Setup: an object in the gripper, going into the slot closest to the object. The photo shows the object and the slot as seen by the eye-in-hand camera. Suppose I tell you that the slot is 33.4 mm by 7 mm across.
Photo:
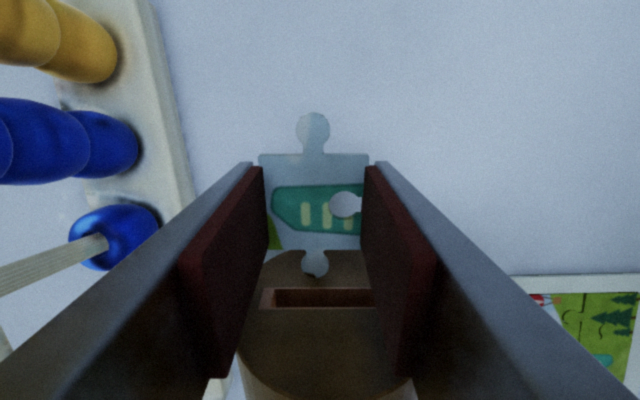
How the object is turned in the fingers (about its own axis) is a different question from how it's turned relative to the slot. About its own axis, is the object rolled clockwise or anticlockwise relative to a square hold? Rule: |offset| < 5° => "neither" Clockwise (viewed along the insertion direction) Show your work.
Across its leading end, its midline runs from [305, 275] to [325, 275]
Square in the fingers, that would run from [305, 275] to [325, 275]
So it's rolled about 0°
Answer: neither
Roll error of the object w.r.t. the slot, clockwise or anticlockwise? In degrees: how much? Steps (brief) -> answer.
Across its leading end, its midline runs from [305, 275] to [325, 275]
Matched to the slot, that would run from [305, 275] to [325, 275]
So it's rolled about 0°
Answer: 0°
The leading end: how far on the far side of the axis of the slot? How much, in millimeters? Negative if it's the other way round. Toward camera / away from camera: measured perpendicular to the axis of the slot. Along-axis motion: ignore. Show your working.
Leading end at [315, 275], slot at [330, 297]
Gap along the axis ≈ 0.6 mm
Pushed straight in, it lands at [315, 277]
Its miss has a component of 20.5 px further from the camera
Scale that way ≈ 2.4 px/mm
Offset = 20.5 / 2.4 = 8.5 mm
Answer: 8.5
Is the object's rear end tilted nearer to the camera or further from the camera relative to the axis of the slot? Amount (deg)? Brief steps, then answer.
If it were straight, the object would be seen about 49° from end-on
It's seen about 51° from end-on
Its rear end leans 51 - 49 = 2° further from the camera, so its leading end points nearer to the camera
Answer: 2° further
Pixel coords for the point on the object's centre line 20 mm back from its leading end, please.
[314, 219]
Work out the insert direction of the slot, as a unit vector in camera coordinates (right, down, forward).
[0.01, 0.90, 0.43]
